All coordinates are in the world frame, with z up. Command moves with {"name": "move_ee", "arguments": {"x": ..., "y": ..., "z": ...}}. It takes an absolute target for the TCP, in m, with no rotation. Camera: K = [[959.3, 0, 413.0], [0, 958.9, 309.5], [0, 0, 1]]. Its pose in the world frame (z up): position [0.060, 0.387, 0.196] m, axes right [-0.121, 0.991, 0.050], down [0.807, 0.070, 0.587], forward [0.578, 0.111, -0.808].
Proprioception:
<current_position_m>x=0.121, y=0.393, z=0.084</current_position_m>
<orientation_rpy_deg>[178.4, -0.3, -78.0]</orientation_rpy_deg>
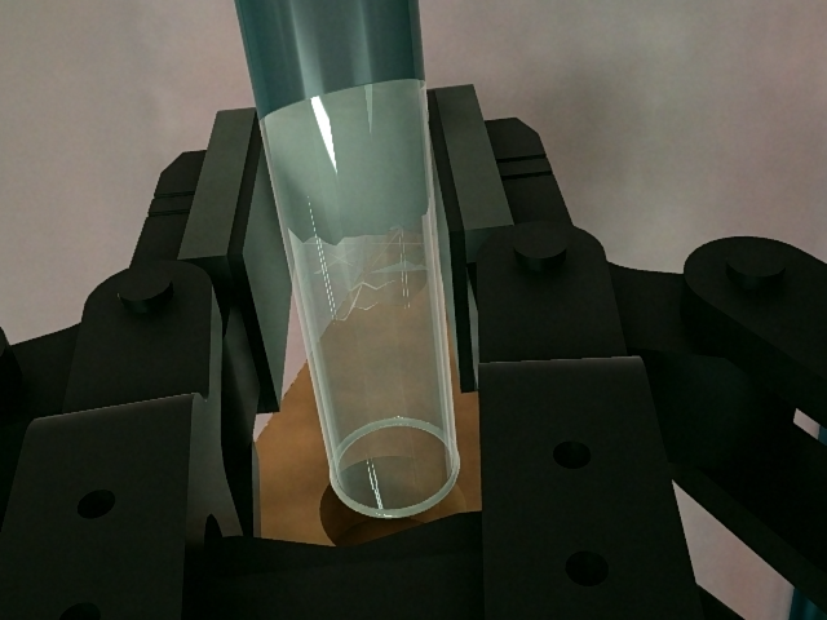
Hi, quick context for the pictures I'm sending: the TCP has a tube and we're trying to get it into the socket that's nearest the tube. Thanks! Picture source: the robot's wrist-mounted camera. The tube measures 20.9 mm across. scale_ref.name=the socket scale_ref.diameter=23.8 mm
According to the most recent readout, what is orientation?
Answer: [178.4, -0.3, -78.0]

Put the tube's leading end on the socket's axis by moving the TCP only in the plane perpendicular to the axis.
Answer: {"name": "move_ee", "arguments": {"x": 0.121, "y": 0.393, "z": 0.086}}

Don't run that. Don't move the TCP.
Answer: {"name": "move_ee", "arguments": {"x": 0.121, "y": 0.393, "z": 0.084}}
